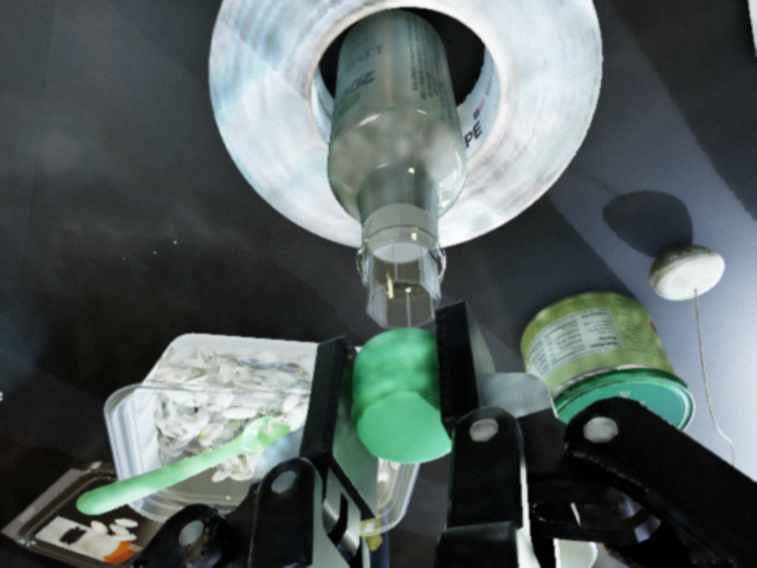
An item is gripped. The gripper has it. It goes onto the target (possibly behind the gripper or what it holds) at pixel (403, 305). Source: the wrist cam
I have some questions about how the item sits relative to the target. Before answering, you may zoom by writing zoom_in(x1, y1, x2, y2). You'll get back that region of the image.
zoom_in(280, 240, 530, 490)
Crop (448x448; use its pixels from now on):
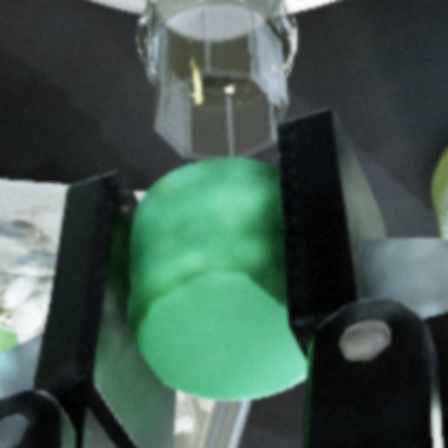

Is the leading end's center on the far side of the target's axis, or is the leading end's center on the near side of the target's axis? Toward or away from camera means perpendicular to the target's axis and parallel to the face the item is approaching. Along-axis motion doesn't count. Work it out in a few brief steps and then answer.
Leading end at [227, 228], target at [220, 117]
Gap along the axis ≈ 24.9 mm
Pushed straight on, it lands at [221, 100]
Its miss has a component of 17.4 px to the near side
Scale that way ≈ 4.88 px/mm
Offset = 17.4 / 4.88 = 3.6 mm
Answer: Near side

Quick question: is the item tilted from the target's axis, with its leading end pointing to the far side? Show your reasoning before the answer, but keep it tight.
If it were straight, the item would be seen about 49° from end-on
It's seen about 44° from end-on
Its rear end leans 49 - 44 = 5° to the near side, so its leading end points to the far side
Answer: Yes
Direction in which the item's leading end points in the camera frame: [0.00, -0.59, 0.80]
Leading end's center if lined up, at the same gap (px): [226, 246]
